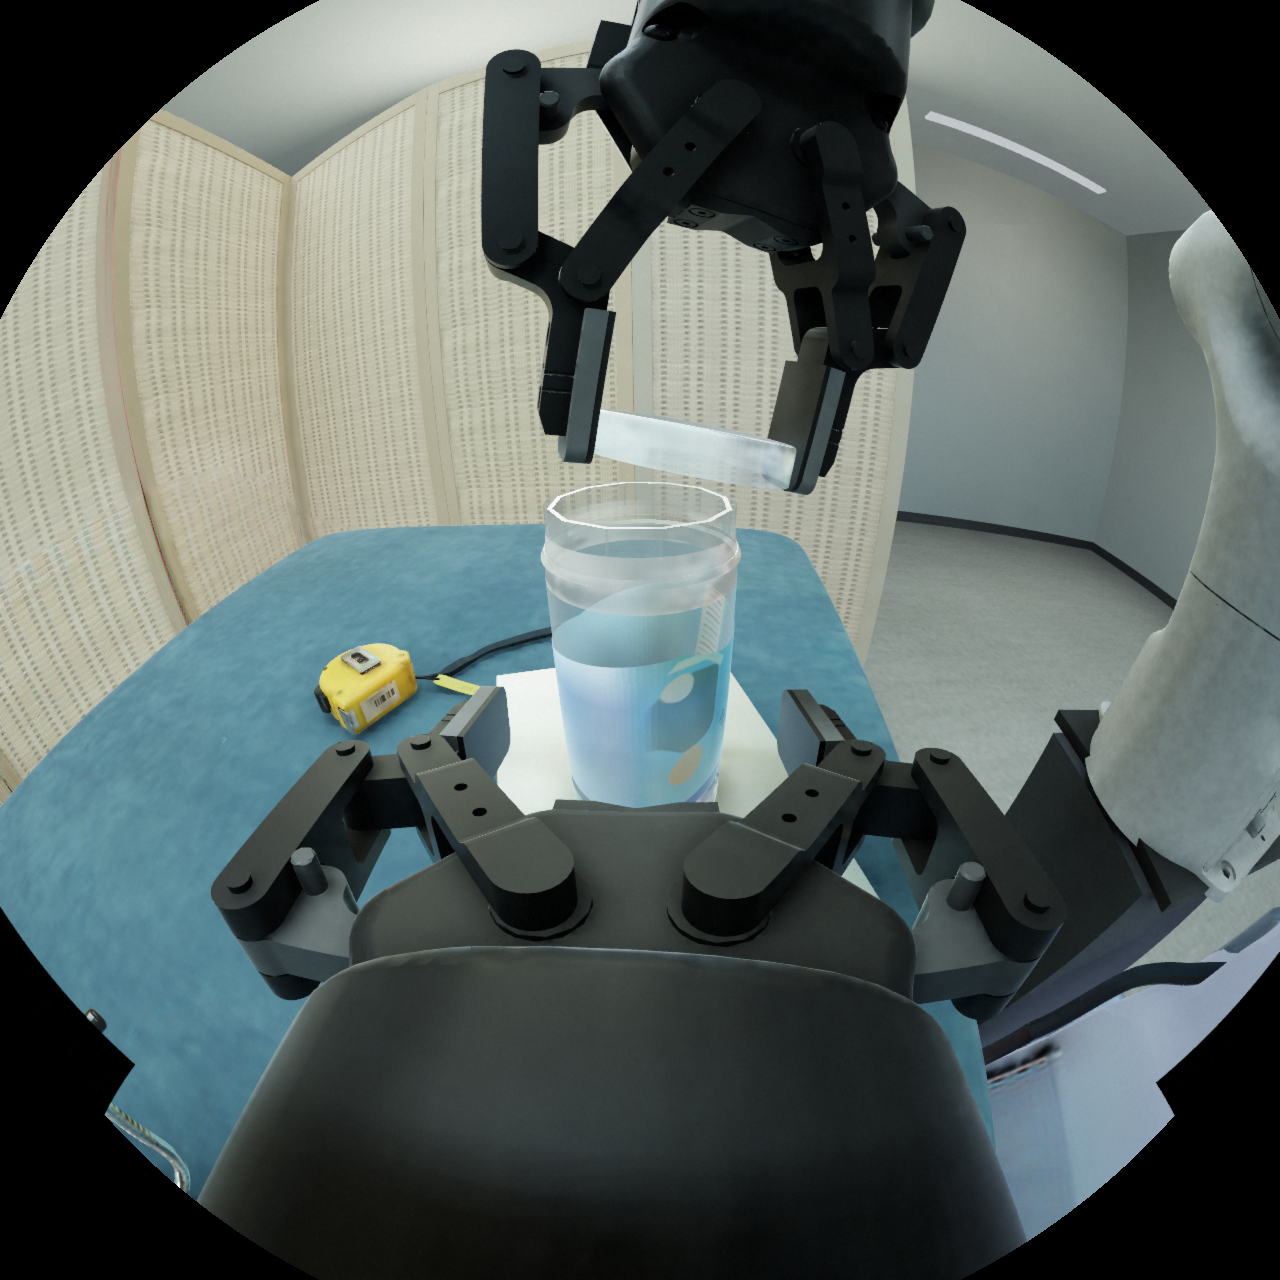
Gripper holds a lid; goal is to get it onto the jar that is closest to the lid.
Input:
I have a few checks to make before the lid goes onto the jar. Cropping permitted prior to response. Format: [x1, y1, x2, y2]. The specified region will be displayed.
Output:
[450, 200, 910, 660]
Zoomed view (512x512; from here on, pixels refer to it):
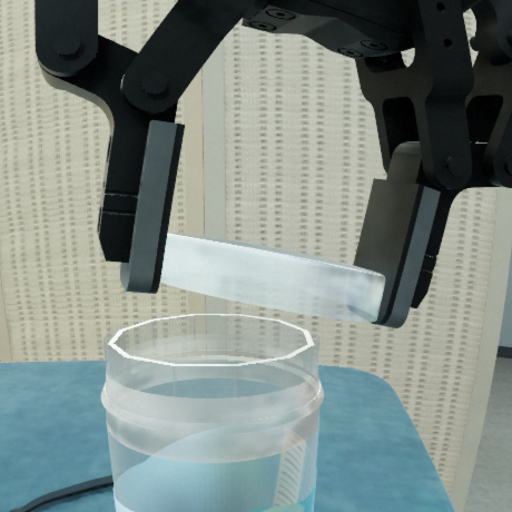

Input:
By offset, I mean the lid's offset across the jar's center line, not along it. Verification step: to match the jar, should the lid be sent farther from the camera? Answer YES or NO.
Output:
NO

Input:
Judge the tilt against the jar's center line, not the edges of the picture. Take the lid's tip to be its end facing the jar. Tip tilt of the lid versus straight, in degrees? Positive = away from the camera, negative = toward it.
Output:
-4°

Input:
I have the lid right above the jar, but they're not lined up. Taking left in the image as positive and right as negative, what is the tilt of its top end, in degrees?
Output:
-10°

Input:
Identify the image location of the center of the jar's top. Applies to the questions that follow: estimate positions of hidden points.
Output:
(210, 334)

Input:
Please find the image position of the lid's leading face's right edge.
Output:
(373, 315)

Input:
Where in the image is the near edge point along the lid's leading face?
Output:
(273, 308)

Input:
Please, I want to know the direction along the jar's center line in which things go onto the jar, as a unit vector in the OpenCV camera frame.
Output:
[0.01, 0.86, 0.51]

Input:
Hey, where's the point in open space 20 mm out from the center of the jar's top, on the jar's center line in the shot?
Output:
(209, 253)

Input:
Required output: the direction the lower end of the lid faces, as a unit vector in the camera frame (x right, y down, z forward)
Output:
[-0.16, 0.88, 0.45]

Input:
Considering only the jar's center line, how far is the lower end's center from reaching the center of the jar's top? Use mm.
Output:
9.7 mm

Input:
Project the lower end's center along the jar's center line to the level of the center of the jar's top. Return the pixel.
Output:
(264, 330)

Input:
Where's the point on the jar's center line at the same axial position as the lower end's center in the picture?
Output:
(209, 295)
